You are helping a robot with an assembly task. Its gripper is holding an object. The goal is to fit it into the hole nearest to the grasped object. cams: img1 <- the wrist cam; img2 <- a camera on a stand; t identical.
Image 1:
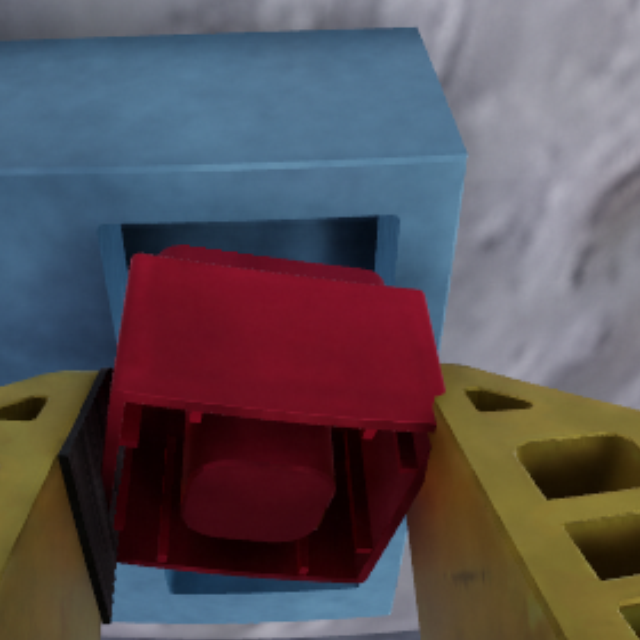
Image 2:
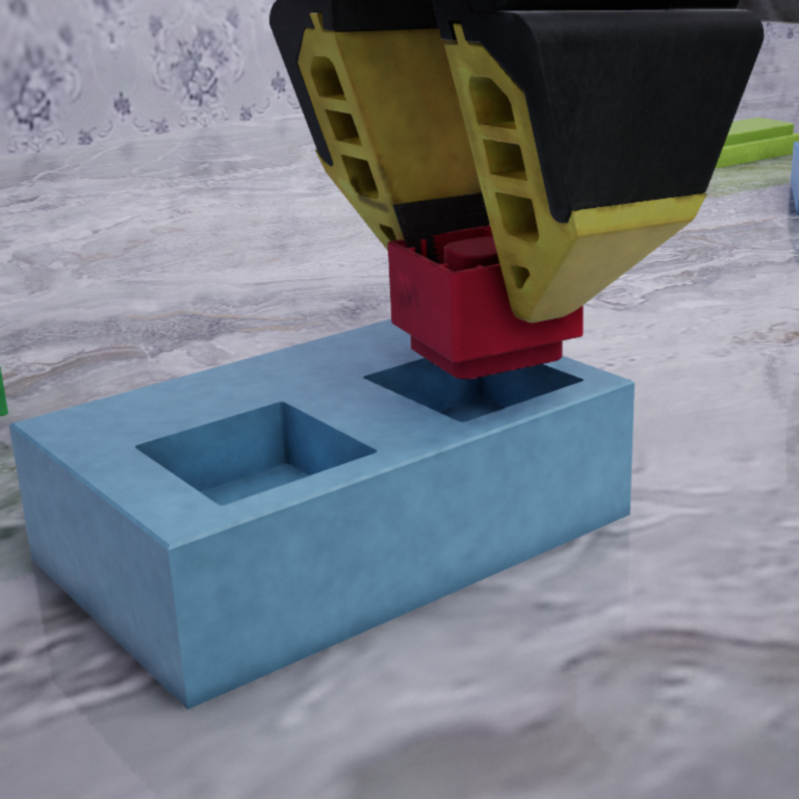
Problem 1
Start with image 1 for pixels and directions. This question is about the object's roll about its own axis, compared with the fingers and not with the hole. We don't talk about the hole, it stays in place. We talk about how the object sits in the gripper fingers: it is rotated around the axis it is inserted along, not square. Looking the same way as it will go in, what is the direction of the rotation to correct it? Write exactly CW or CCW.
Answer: CCW
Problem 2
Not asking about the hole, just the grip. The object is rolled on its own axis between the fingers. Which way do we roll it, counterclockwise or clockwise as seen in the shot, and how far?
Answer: Counterclockwise, 11°
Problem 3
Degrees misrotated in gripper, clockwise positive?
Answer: +11°
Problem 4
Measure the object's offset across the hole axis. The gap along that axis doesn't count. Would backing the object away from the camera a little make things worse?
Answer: No
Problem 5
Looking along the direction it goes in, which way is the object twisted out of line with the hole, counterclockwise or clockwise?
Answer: It's twisted 12° clockwise out of line.
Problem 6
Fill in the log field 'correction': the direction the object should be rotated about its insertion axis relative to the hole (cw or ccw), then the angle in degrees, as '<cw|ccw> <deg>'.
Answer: ccw 12
